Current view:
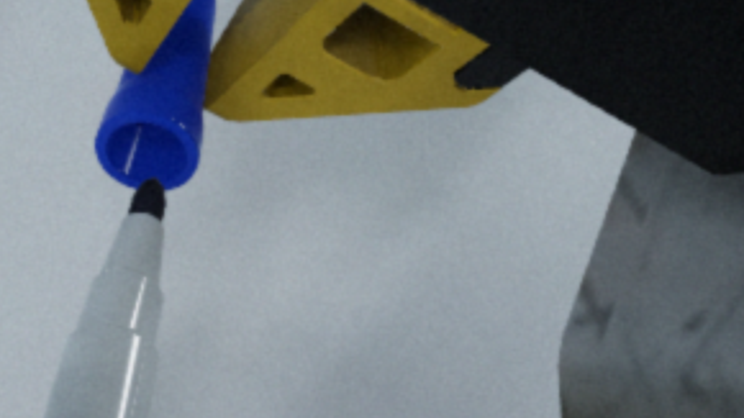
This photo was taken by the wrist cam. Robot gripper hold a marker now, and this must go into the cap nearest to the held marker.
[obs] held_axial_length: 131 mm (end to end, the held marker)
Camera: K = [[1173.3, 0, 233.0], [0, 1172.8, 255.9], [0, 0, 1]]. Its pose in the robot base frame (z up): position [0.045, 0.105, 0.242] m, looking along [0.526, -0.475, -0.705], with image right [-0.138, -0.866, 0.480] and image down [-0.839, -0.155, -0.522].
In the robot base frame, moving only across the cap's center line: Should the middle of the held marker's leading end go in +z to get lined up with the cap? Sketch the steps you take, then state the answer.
Move right ≈ -1.8 mm, along [-0.28, -0.92, 0.28]
Move away from the camera ≈ -3.7 mm, along [-0.13, -0.26, -0.96]
z: -1.8 × 0.28 + -3.7 × -0.96 = 3.0 mm
Answer: yes

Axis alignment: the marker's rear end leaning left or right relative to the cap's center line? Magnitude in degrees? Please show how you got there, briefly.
Leading end at (154, 180)
30 mm back along its center line: (110, 359)
If it were straight, that would be at (112, 357)
The difference has a component of 1.6 px left
At about 8.67 px/mm, that's 1.6 / 8.67 = 0.2 mm
Its rear end leans asin(0.2 / 30) = 0° that way
Answer: 0 degrees

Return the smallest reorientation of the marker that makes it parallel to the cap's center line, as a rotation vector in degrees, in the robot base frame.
[0, 1, 0]

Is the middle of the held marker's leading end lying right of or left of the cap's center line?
right

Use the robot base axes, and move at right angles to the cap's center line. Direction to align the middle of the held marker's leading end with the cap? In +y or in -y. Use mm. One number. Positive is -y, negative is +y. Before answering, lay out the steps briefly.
Move right ≈ -1.8 mm, along [-0.28, -0.92, 0.28]
Move away from the camera ≈ -3.7 mm, along [-0.13, -0.26, -0.96]
y: -1.8 × -0.92 + -3.7 × -0.26 = 2.6 mm
Answer: -2.6

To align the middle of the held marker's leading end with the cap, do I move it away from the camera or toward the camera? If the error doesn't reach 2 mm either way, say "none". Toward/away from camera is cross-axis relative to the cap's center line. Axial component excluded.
toward

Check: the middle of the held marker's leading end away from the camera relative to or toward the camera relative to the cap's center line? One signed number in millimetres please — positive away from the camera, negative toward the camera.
3.7

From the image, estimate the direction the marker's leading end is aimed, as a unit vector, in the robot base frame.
[0.95, -0.31, -0.02]

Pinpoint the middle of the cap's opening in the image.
(146, 154)

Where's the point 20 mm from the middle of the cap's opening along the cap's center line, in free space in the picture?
(118, 267)

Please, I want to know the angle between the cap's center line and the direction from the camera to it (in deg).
43 degrees

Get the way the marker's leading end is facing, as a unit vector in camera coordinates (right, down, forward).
[0.12, -0.74, 0.66]

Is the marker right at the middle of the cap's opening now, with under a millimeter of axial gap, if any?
yes

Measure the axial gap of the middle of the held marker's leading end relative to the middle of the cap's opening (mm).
0.5 mm

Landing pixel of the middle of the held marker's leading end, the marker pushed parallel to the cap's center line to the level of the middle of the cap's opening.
(154, 177)

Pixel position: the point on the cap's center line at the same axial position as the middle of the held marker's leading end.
(145, 157)
